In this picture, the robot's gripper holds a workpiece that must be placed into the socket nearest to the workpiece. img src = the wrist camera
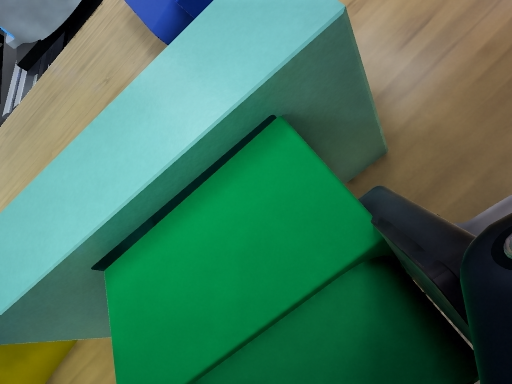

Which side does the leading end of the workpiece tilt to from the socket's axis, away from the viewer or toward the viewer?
away
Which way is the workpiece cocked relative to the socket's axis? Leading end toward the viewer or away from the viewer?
away
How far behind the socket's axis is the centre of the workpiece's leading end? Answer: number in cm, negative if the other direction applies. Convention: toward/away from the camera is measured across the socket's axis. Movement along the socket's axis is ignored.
0.0
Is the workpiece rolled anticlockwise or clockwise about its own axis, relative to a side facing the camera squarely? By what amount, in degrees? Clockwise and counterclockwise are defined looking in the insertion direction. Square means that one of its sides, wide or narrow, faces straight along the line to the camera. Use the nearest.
anticlockwise, 23.7 degrees
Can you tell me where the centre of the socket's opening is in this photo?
(211, 214)
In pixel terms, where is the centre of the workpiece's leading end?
(222, 219)
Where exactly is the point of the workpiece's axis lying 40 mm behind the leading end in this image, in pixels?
(285, 356)
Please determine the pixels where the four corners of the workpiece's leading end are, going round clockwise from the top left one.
(102, 271), (280, 113), (327, 173), (182, 291)
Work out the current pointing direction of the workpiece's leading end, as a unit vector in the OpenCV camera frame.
[-0.40, -0.66, 0.64]
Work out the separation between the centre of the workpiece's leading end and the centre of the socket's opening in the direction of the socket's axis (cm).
0.3 cm
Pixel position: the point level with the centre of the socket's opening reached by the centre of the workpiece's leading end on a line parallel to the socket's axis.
(218, 211)
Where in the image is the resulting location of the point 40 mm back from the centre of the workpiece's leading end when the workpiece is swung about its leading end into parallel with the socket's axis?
(289, 358)
